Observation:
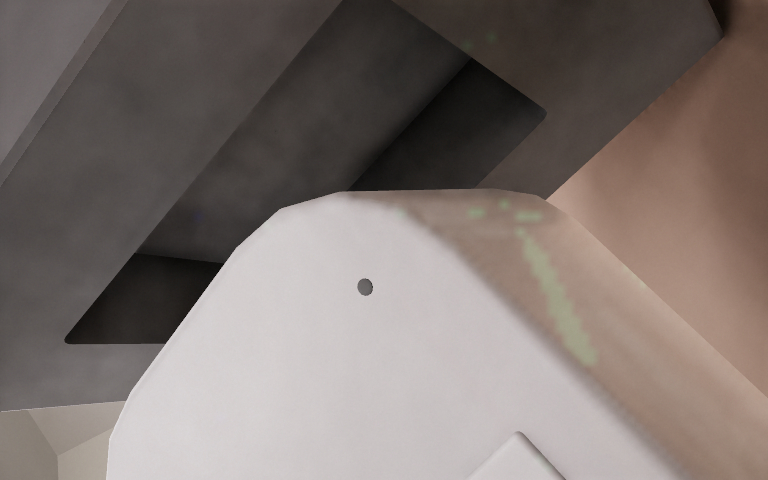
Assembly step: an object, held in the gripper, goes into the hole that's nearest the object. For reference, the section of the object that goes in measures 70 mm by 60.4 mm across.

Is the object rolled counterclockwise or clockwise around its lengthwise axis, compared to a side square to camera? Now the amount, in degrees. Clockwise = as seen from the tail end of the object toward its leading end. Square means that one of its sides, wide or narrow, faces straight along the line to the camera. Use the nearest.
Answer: 30° counterclockwise
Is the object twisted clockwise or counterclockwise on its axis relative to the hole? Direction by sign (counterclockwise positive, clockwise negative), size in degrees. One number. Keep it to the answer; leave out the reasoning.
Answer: 2
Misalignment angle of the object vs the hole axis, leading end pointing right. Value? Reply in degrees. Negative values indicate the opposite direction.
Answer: -10
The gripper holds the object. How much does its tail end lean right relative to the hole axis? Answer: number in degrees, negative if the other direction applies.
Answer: 10
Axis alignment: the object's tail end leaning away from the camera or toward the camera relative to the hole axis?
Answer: away
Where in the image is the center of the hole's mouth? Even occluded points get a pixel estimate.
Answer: (330, 217)
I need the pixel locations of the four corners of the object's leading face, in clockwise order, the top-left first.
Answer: (262, 202), (449, 194), (323, 342), (99, 426)
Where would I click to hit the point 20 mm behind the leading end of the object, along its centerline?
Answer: (380, 382)
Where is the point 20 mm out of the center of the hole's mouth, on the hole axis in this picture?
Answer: (388, 307)
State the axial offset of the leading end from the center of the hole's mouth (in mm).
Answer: 9
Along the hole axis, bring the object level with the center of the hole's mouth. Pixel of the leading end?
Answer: (277, 250)
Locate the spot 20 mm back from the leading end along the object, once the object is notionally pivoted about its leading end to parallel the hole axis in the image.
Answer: (360, 392)
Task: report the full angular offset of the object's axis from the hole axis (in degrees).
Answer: 13
